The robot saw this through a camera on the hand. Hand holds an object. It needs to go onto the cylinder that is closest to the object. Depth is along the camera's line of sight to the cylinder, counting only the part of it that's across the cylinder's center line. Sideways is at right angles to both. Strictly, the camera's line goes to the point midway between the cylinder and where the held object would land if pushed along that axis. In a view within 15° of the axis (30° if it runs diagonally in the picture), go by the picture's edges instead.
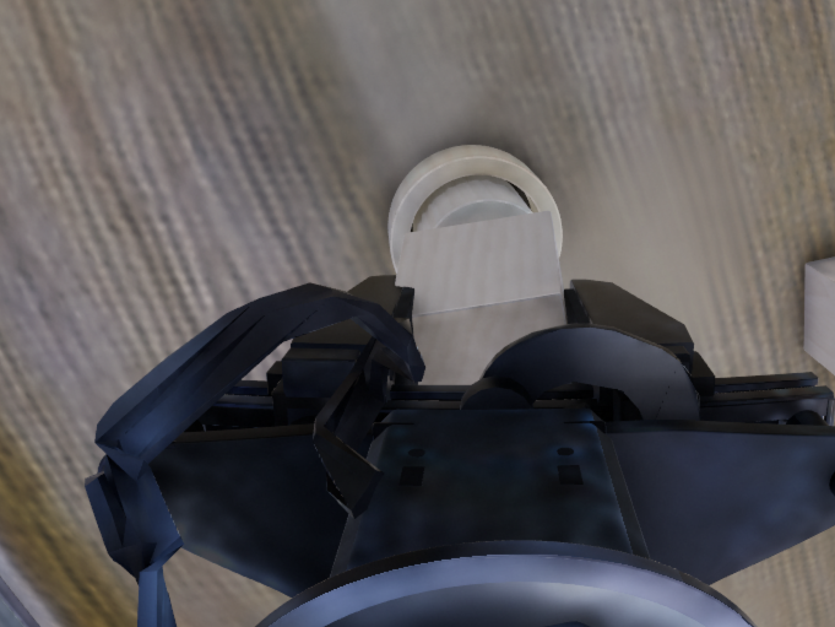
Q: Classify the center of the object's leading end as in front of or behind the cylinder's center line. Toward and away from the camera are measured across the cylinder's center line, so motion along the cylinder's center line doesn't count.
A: In front
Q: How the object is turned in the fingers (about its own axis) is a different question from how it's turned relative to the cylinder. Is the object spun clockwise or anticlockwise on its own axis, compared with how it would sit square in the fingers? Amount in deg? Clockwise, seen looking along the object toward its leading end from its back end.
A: Anticlockwise, 10°
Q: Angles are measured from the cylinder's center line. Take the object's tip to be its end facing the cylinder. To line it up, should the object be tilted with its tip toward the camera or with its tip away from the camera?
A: Tilt it 8° with its tip away from the camera.
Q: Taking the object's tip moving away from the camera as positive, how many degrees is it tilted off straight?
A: -8°
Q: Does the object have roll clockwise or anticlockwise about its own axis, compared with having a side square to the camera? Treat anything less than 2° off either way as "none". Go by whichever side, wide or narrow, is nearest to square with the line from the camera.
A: Anticlockwise
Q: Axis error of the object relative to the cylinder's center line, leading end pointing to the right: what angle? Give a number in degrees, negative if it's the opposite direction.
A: 13
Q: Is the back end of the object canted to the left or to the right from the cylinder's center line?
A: Left
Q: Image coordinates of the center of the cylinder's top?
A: [488, 263]
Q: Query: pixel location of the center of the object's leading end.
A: [490, 283]
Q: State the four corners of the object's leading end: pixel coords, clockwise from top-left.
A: [403, 232], [550, 209], [571, 329], [436, 349]
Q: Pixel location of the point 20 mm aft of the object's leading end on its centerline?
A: [490, 342]
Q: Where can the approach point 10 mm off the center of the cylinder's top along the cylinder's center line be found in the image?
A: [495, 279]
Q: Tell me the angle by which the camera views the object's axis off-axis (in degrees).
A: 33°
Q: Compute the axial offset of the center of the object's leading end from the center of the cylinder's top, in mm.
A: 12.9 mm
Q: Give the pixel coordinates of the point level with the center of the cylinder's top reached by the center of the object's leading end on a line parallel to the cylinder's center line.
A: [481, 263]
